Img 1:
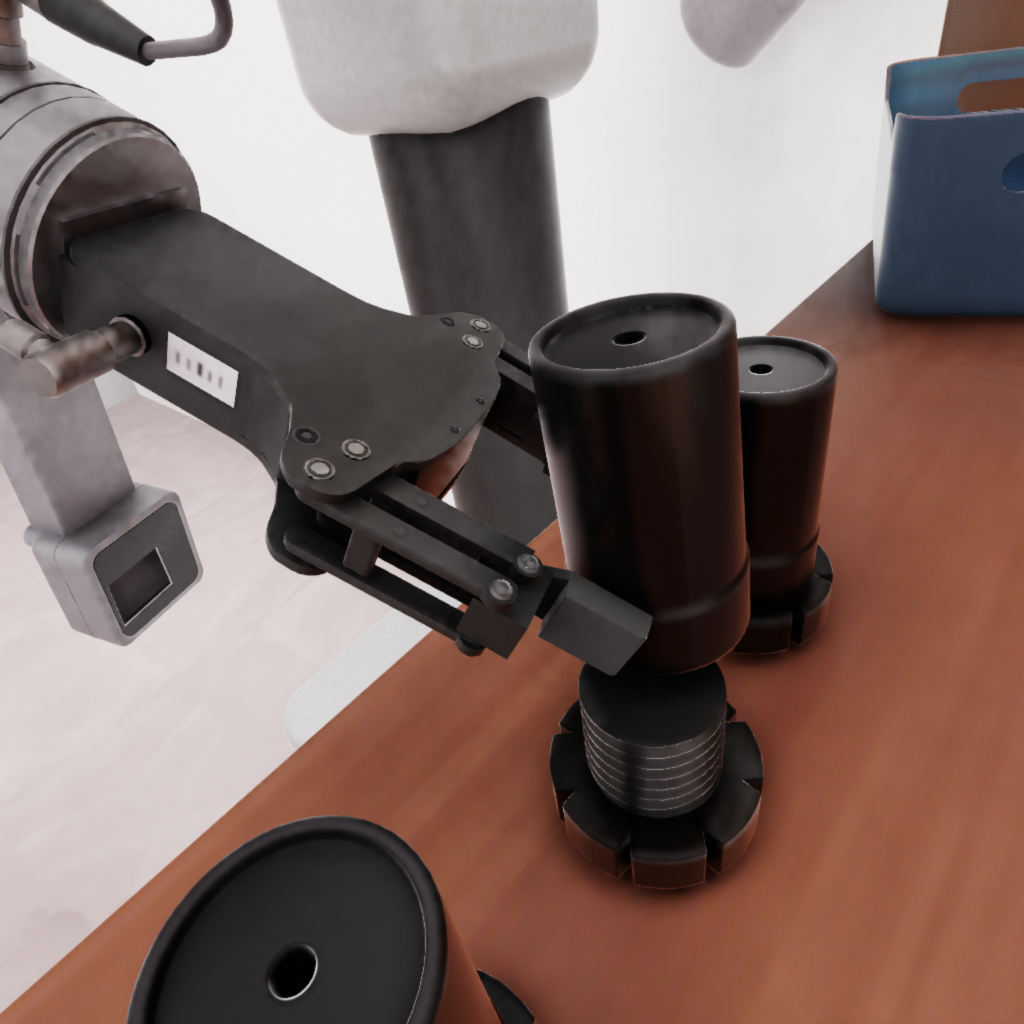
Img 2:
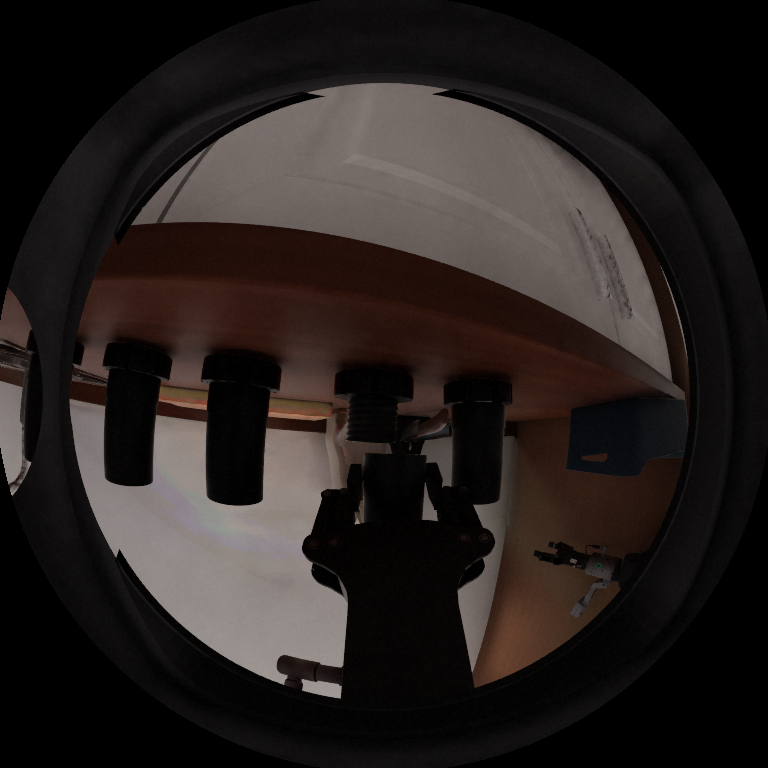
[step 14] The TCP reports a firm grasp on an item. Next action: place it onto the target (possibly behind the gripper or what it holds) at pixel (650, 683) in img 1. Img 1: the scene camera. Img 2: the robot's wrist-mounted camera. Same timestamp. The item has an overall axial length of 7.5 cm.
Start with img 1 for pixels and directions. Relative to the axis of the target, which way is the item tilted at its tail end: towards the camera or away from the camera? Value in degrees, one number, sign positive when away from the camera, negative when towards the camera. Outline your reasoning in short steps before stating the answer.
If it were straight, the item would be seen about 45° from end-on
It's seen about 46° from end-on
Its tail end leans 46 - 45 = 1° away from the camera, so its leading end points towards the camera
So: 1
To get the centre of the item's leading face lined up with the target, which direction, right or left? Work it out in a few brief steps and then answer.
Leading end at (660, 609), target at (650, 683)
Gap along the axis ≈ 8.0 mm
Pushed straight on, it lands at (660, 631)
Its miss has a component of 11.4 px right
Scale that way ≈ 4.07 px/mm
Offset = 11.4 / 4.07 = 2.8 mm
So: left
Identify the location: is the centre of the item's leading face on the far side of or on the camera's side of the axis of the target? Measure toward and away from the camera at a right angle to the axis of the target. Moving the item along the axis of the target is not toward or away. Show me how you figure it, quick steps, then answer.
Img 1: leading end at (660, 609), target at (650, 683)
Img 2: leading end at (395, 454), target at (370, 441)
Let g be the gap along the axis, d the offset away from img 1's camera, and s the offset to the right in img 1
s ≈ 2.8 mm
In img 1 it looks 18.1 mm out along the axis: 0.63 g + 0.78 d - 0.01 s = 18.1
In img 2 it looks 8.0 mm out along the axis: 1.0 g + 0.01 d - 0.04 s = 8.0
Solving: g = 7.9 mm, d = 16.8 mm
So: far side
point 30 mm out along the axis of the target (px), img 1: (647, 593)
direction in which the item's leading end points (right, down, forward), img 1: [0.20, 0.80, 0.56]
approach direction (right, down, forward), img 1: [0.14, 0.80, 0.59]
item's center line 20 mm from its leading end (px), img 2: (394, 482)
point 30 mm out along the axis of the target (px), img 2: (369, 484)
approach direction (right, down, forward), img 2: [0.04, -0.98, 0.18]
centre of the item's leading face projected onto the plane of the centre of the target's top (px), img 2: (395, 442)
